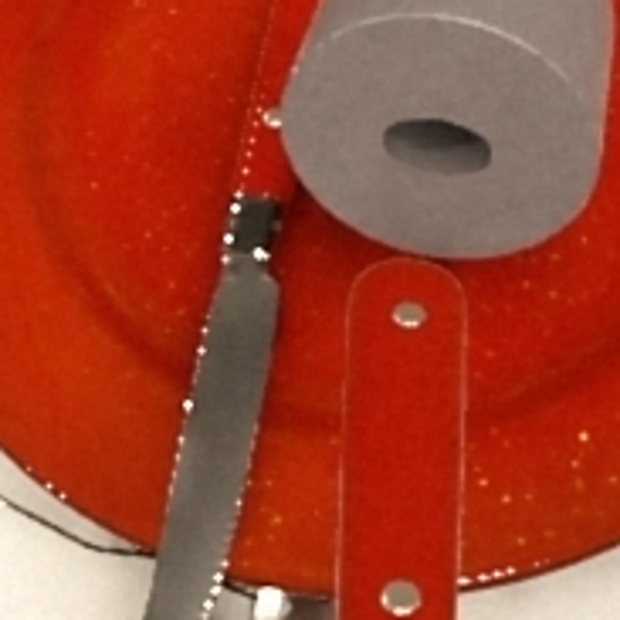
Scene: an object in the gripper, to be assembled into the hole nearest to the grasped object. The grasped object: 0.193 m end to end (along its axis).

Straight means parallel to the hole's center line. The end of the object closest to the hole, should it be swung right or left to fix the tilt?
It should be swung right.
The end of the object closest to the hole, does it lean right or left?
It leans left.
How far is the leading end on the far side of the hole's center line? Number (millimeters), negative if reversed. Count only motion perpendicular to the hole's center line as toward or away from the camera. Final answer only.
-4.5
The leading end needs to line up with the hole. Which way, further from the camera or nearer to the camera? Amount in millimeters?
further, 4.5 mm
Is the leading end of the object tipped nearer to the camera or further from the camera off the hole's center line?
further
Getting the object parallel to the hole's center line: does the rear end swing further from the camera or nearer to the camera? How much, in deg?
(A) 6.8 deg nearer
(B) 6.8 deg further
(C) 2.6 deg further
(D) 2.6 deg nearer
B
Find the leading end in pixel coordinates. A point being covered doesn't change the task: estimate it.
[408, 267]
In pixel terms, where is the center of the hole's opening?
[437, 147]
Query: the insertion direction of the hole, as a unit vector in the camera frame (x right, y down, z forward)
[0.22, -0.80, 0.56]
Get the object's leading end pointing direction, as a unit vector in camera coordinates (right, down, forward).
[0.06, -0.76, 0.65]
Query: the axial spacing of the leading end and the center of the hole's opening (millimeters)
35.1 mm
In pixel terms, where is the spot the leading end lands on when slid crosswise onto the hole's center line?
[402, 284]
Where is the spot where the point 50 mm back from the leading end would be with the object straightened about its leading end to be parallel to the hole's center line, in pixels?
[342, 525]
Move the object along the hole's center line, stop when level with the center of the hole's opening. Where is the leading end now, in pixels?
[442, 130]
